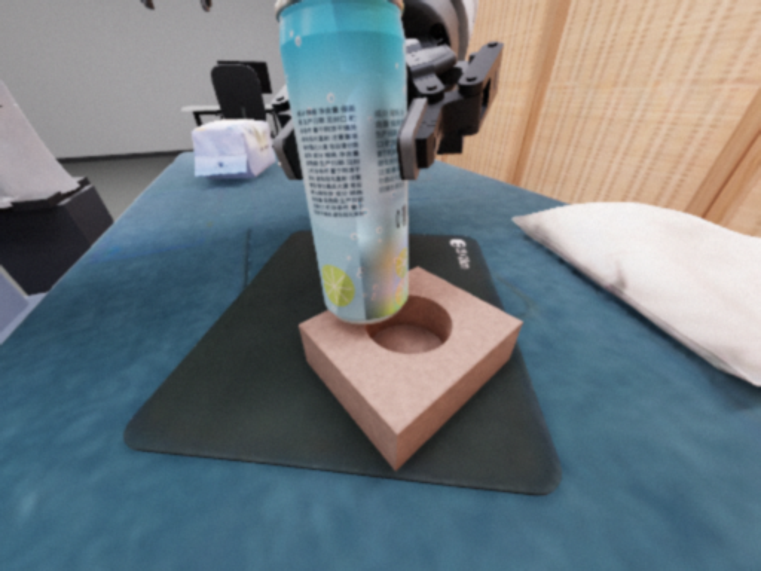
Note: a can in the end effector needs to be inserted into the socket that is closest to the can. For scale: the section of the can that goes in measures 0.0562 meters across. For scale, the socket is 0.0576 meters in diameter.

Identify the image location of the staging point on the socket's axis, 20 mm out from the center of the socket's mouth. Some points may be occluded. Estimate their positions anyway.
[409, 296]

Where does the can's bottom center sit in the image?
[367, 303]

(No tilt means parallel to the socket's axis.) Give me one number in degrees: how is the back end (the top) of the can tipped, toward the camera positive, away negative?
-5°

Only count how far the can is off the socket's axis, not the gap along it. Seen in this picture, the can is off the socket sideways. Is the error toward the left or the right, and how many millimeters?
Toward the left, 27.3 mm

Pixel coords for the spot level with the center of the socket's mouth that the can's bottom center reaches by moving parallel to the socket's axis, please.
[367, 308]

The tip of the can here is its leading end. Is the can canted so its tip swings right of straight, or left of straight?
Right

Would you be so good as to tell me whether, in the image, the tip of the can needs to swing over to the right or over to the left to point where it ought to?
It needs to swing 3° over to the left.

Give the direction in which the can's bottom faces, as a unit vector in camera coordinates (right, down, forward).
[0.06, 0.87, 0.49]

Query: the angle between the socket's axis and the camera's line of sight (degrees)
48 deg

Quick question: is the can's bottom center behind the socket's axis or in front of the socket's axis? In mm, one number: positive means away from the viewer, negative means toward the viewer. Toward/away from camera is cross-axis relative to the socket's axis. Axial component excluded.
+12.2

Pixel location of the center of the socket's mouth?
[408, 320]

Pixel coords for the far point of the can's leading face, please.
[369, 285]
